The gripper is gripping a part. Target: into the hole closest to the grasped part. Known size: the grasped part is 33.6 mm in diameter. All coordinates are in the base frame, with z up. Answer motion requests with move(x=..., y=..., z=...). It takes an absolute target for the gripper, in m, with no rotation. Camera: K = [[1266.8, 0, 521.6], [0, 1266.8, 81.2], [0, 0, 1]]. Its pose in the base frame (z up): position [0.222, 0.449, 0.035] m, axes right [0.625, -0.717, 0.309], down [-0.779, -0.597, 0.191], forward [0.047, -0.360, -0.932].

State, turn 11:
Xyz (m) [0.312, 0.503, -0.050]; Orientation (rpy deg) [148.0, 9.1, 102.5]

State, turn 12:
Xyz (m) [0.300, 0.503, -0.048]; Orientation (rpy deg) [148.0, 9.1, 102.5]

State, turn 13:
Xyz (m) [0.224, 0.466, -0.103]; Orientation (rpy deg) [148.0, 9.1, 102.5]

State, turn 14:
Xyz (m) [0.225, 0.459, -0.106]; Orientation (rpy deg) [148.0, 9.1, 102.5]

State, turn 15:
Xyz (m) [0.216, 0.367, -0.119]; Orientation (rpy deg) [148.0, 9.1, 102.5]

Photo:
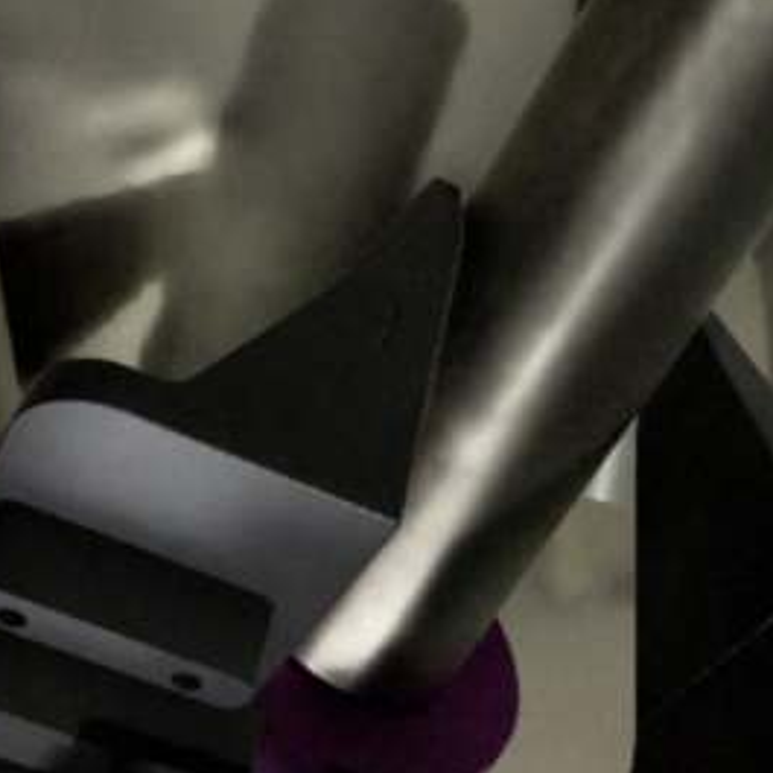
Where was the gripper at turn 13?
[0.224, 0.466, -0.103]
